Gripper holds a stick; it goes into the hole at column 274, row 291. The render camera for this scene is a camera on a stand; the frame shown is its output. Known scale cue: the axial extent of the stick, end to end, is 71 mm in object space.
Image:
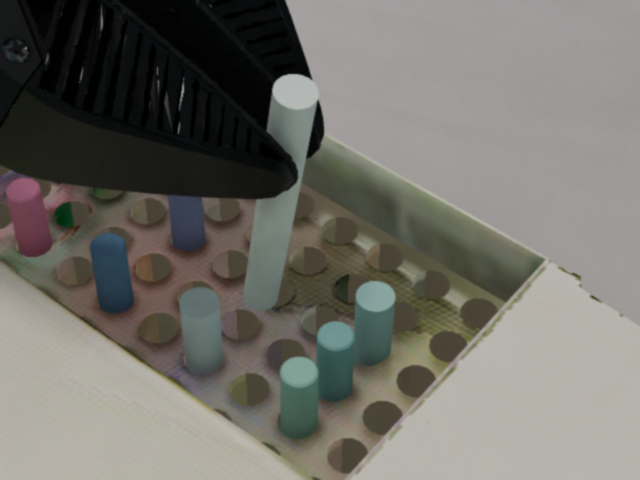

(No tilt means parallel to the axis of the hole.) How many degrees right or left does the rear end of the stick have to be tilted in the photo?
6° left.
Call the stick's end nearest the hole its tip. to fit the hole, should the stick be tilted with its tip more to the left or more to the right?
right
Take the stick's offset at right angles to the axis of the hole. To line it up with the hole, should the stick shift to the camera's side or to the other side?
the other side
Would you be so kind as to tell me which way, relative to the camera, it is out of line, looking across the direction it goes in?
Toward the camera
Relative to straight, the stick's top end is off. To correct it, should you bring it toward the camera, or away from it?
away
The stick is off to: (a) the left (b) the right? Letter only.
a
